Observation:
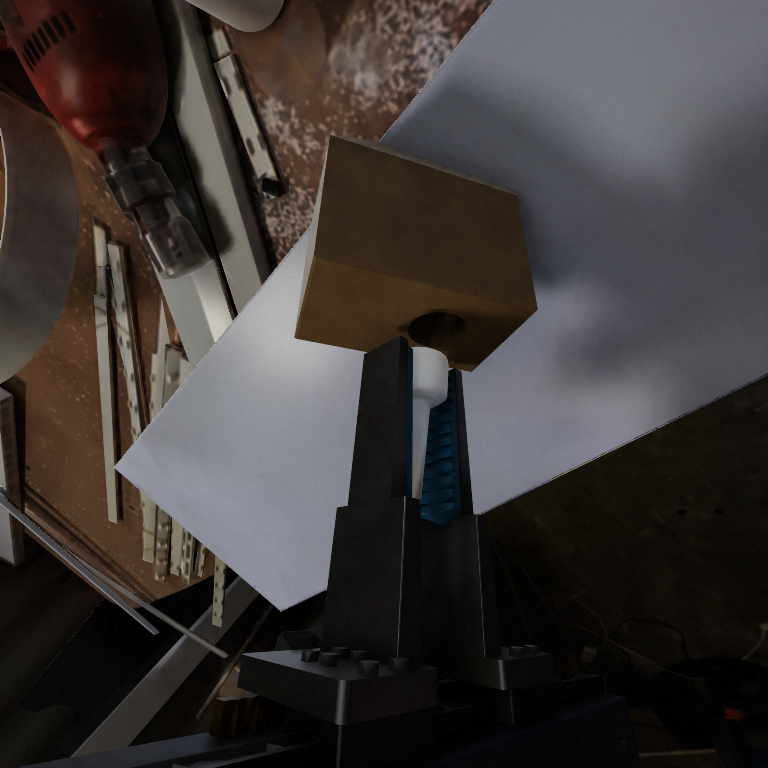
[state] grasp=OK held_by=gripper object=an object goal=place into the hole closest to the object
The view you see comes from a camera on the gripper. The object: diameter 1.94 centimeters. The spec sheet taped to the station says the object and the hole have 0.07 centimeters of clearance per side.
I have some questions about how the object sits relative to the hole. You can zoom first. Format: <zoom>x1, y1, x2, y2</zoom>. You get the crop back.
<zoom>260, 240, 520, 500</zoom>
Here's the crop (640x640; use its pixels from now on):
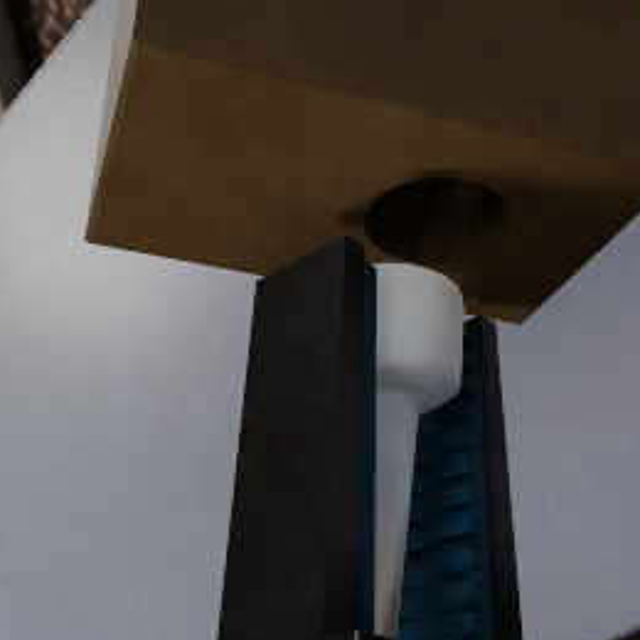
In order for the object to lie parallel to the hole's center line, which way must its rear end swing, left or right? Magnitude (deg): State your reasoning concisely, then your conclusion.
Leading end at (392, 297)
30 mm back along its center line: (382, 507)
If it were straight, that would be at (396, 504)
The difference has a component of 14.5 px left
At about 8.0 px/mm, that's 14.5 / 8.0 = 1.8 mm
Its rear end leans asin(1.8 / 30) = 3° that way, so its leading end points right
=> 3° right
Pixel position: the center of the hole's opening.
(436, 222)
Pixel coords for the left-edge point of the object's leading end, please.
(322, 295)
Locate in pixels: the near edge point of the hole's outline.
(436, 177)
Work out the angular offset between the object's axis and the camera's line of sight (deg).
62
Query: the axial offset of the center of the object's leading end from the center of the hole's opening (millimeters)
11.9
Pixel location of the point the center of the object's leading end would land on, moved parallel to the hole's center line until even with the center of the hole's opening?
(391, 225)
